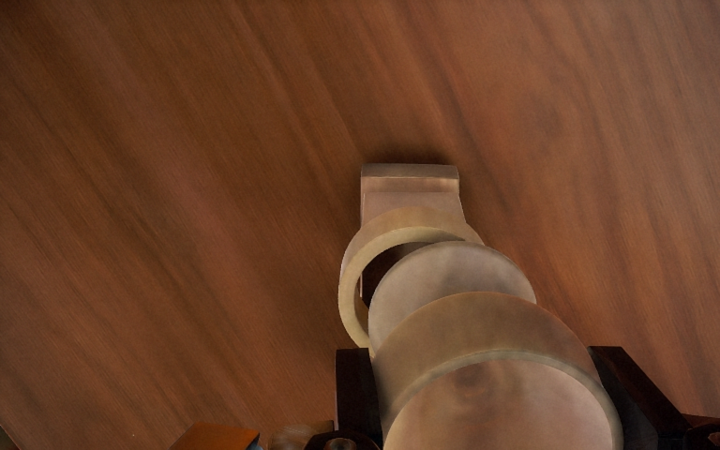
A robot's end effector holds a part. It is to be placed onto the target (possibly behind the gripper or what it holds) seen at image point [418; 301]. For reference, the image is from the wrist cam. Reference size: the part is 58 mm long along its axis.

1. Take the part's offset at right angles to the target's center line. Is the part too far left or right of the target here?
right

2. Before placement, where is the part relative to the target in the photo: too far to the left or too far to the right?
It's too far to the right.

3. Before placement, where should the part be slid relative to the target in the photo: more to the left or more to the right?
It should be slid more to the left.

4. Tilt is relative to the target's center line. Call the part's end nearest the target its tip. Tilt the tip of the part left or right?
Right

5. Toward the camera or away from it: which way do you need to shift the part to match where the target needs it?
Toward

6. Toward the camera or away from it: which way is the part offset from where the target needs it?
Away

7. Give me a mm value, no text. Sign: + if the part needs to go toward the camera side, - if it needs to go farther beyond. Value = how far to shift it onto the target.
3
